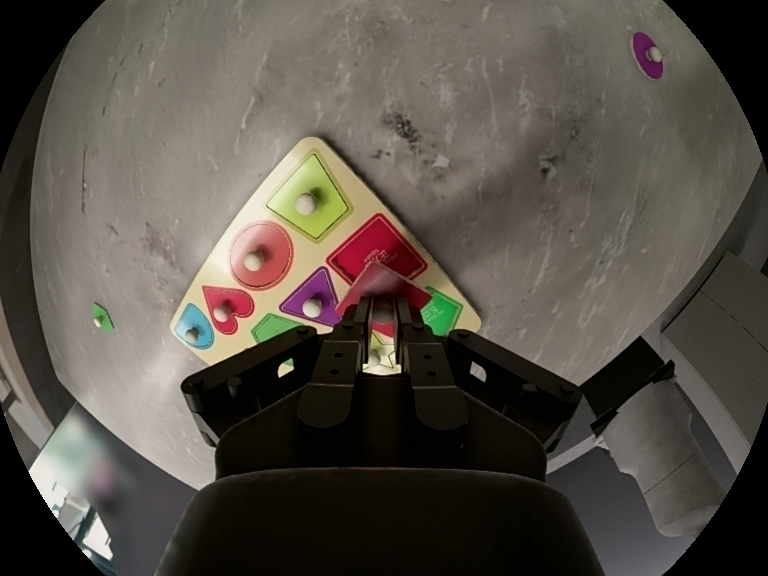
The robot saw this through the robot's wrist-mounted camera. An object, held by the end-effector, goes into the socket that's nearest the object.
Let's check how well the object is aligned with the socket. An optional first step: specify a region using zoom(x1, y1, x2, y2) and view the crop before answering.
zoom(260, 190, 490, 420)
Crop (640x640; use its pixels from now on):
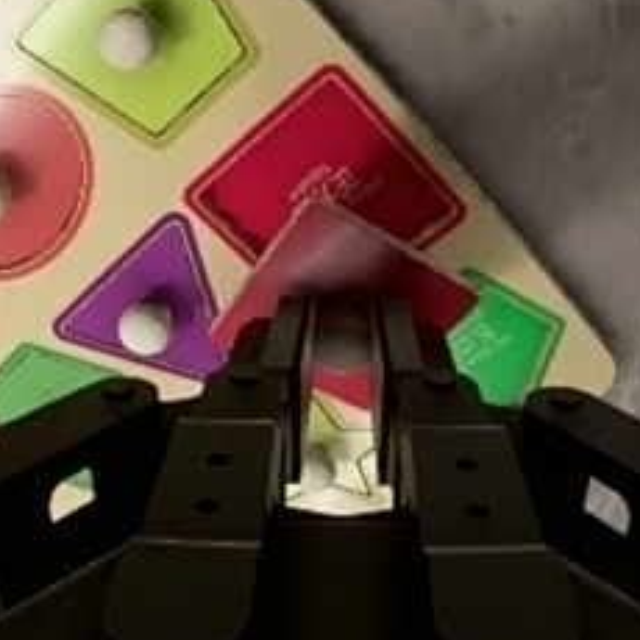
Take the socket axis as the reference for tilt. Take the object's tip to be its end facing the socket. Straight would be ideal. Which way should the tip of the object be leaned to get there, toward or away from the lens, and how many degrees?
Away from the lens, 9°
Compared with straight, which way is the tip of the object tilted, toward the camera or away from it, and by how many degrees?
Toward the camera, 9°
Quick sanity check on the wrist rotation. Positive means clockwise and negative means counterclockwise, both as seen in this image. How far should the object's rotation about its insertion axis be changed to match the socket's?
15°
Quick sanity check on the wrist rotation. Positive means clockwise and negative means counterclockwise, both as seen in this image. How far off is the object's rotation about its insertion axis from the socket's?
-15°
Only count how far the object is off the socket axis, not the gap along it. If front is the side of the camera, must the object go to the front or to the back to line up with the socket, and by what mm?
To the front, 13.6 mm.
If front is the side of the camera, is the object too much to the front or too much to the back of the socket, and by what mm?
Too much to the back, 13.6 mm.
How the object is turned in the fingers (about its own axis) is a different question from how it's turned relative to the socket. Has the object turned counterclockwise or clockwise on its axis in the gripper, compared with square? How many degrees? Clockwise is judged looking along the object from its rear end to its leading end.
32 degrees clockwise
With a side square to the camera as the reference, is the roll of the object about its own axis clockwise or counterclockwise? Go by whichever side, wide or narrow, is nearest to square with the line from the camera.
Clockwise
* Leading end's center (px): (342, 309)
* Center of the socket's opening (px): (324, 204)
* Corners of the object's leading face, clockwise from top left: (311, 189), (483, 288), (367, 403), (208, 328)
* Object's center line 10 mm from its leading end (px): (342, 341)
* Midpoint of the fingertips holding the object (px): (341, 355)
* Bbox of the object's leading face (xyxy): [208, 189, 483, 403]
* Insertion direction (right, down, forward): [0.01, -0.48, 0.88]
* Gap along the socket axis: 23.4 mm
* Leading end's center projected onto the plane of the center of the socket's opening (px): (344, 257)
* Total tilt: 9 degrees
